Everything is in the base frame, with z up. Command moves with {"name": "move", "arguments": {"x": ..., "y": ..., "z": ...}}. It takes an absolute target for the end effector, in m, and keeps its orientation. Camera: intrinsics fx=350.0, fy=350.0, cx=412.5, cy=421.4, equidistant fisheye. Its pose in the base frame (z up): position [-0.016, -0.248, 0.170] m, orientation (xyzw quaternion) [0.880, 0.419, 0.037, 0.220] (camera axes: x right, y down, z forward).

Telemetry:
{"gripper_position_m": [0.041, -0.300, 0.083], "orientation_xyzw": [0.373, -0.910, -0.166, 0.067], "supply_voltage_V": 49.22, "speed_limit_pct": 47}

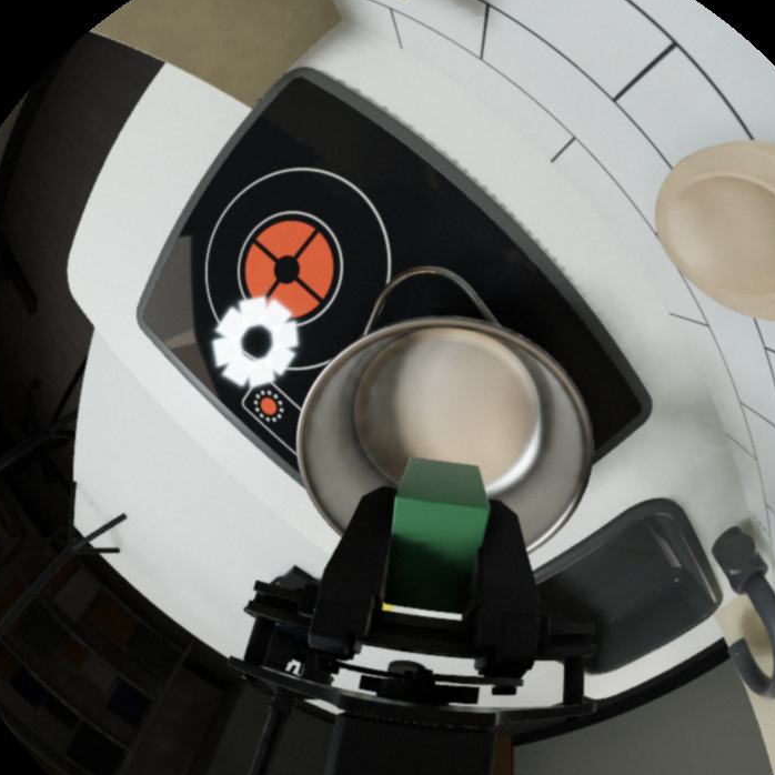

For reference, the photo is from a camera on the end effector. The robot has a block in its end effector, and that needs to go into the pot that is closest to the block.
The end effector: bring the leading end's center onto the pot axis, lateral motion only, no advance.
{"name": "move", "arguments": {"x": 0.035, "y": -0.294, "z": 0.083}}

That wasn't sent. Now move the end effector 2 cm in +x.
{"name": "move", "arguments": {"x": 0.061, "y": -0.300, "z": 0.083}}
